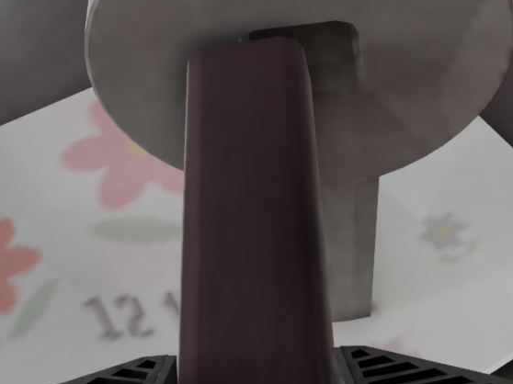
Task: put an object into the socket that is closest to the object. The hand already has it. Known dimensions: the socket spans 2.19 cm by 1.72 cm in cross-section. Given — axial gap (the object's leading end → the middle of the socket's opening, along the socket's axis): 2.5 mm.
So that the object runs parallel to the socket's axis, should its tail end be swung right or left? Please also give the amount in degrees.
Right, 1°
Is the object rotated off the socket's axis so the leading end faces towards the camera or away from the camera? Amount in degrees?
Away, 1°
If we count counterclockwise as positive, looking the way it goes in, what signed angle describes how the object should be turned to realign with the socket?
-3°
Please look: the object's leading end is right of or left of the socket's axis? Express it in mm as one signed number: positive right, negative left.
-9.1
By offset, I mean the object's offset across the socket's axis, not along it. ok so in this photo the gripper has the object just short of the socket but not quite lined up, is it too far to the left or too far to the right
too far to the left
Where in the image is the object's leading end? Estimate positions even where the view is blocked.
(249,74)
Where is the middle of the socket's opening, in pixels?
(300,60)
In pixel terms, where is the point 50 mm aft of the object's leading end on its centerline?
(256,321)
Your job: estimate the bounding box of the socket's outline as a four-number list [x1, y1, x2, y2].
[236, 20, 362, 97]
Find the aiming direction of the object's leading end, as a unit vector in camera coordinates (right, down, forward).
[-0.02, -0.69, 0.72]
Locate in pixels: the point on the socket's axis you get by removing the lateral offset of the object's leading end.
(301,70)
